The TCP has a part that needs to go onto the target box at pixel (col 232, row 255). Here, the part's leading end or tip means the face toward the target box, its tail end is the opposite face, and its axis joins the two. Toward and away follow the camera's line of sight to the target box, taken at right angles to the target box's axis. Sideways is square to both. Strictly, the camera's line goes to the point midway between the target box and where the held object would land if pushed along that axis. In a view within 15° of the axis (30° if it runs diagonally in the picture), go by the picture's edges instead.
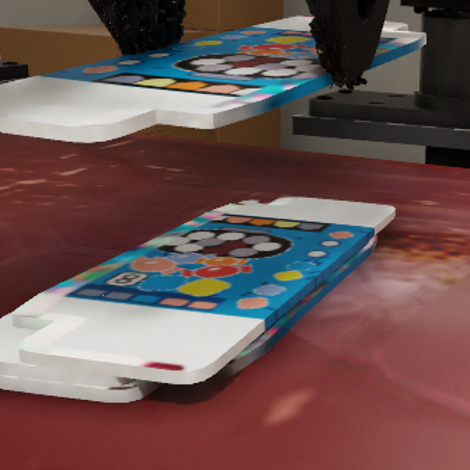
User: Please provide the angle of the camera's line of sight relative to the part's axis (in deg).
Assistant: 78
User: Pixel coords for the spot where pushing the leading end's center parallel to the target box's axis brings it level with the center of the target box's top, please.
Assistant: [257, 267]
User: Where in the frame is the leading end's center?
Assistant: [254, 67]
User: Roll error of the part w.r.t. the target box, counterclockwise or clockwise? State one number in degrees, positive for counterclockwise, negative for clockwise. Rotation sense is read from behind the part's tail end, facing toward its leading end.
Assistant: -9
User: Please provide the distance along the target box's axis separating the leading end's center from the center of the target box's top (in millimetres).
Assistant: 57
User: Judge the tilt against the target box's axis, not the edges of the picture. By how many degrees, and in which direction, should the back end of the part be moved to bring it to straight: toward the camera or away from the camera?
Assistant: 6°, away from the camera
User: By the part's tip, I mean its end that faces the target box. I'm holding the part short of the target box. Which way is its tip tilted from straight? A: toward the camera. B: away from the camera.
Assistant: B
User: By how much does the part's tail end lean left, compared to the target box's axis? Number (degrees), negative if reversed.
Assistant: 4
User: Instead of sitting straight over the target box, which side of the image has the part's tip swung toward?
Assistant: Right
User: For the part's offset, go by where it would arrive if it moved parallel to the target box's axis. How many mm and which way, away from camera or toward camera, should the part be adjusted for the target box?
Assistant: 12 mm away from the camera.
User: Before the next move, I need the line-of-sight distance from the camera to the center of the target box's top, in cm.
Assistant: 24.8 cm
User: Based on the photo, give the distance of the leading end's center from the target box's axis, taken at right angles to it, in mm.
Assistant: 14
